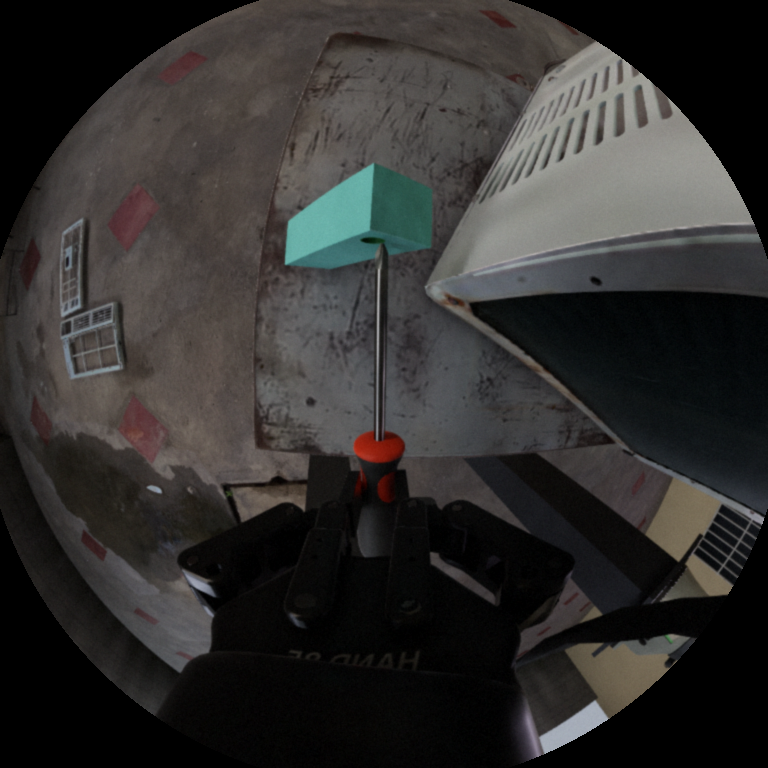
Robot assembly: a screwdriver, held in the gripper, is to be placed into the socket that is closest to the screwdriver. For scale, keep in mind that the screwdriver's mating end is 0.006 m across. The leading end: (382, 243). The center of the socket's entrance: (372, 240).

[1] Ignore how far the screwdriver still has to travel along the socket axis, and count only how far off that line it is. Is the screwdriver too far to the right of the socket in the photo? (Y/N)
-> Y

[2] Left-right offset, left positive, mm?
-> -4 mm

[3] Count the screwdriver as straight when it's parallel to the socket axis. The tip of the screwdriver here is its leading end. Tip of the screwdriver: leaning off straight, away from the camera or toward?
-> Toward

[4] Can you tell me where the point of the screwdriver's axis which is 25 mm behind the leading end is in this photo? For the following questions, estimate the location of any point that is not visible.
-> (381, 298)

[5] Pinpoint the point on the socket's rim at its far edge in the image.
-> (372, 243)

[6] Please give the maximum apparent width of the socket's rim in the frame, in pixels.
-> 23 px

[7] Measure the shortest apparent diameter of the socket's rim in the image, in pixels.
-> 6 px

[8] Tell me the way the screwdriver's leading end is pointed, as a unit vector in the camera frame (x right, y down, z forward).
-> [0.02, -0.94, -0.35]

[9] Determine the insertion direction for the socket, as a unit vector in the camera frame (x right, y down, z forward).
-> [0.04, -0.97, -0.24]

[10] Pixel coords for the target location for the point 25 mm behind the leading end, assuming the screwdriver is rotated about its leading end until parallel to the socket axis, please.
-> (379, 298)

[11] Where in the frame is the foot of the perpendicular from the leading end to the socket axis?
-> (372, 242)

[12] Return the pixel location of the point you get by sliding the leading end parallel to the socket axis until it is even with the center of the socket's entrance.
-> (382, 241)
